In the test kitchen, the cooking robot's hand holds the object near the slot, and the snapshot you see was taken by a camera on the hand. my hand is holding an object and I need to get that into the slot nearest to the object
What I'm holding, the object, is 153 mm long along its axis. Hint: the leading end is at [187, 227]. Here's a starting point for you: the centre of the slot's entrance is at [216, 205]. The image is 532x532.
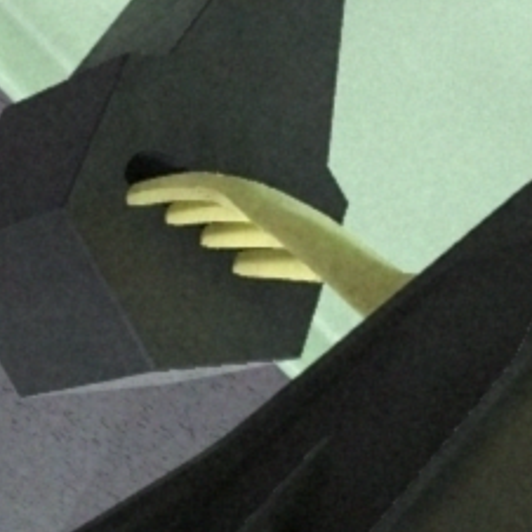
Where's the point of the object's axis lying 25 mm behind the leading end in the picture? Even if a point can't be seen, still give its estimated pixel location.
[296, 222]

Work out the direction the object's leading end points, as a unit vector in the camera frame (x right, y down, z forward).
[-0.58, 0.20, 0.79]

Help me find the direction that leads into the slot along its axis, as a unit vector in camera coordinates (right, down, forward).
[-0.62, 0.33, 0.71]

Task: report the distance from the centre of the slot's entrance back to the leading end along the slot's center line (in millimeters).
2

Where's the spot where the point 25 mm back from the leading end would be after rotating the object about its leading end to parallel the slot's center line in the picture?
[306, 191]

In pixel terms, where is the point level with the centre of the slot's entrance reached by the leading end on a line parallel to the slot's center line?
[177, 230]

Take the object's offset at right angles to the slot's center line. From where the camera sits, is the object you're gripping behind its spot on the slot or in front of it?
In front

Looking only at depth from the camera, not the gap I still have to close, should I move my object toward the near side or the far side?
Toward the far side.

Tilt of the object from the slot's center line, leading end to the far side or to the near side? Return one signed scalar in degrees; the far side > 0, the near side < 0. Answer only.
6

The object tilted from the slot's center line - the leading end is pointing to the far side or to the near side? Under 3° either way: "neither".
far side

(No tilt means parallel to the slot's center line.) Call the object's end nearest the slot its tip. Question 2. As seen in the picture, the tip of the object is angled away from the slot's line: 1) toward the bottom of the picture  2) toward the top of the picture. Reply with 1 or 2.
2

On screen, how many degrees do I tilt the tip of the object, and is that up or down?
7°, down
